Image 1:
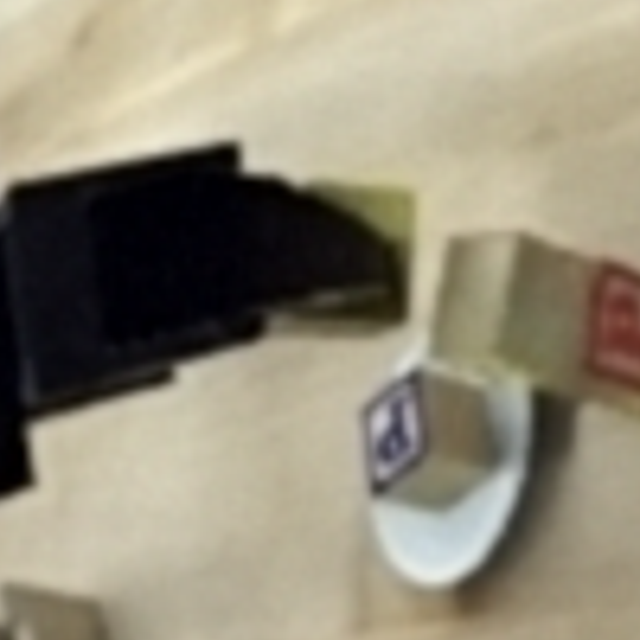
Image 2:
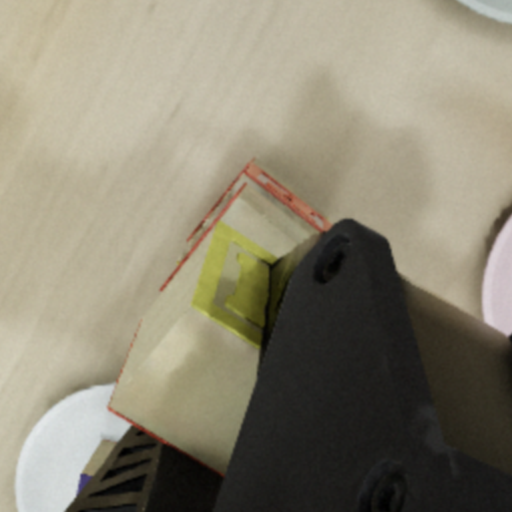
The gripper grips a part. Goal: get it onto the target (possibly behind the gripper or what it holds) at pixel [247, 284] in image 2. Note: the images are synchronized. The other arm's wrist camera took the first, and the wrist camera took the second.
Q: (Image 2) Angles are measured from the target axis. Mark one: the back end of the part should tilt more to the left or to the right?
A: right
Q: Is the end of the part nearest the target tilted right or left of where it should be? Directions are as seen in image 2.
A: right
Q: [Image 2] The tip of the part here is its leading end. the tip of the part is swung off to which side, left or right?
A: right
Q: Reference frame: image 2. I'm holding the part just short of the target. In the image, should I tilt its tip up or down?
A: Down
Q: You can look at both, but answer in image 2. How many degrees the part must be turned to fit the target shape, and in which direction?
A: 3° clockwise
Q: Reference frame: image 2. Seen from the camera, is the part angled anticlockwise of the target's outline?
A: Yes
